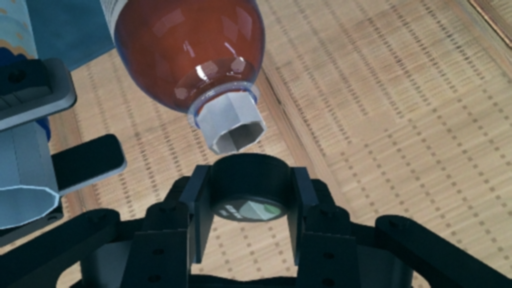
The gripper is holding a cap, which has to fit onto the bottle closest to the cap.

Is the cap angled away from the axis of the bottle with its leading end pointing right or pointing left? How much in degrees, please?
Right, 23°

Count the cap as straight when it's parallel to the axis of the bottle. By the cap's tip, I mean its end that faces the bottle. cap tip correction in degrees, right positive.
-23

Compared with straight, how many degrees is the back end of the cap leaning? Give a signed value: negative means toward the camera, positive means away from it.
-7°

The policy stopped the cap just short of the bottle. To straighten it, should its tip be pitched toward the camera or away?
Its tip should be pitched toward the camera.

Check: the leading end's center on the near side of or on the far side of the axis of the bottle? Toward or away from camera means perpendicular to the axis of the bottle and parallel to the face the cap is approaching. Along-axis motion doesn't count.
Far side

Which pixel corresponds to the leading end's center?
[250, 169]

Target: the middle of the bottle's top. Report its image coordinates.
[239, 138]

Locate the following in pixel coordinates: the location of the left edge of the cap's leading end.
[212, 172]

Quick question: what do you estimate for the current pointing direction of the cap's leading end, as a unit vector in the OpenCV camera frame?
[0.01, -0.88, 0.47]

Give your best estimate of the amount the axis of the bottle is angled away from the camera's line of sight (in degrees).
66°

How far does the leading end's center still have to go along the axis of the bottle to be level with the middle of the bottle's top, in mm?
13.3 mm

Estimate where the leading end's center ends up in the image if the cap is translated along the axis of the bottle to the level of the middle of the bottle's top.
[237, 141]
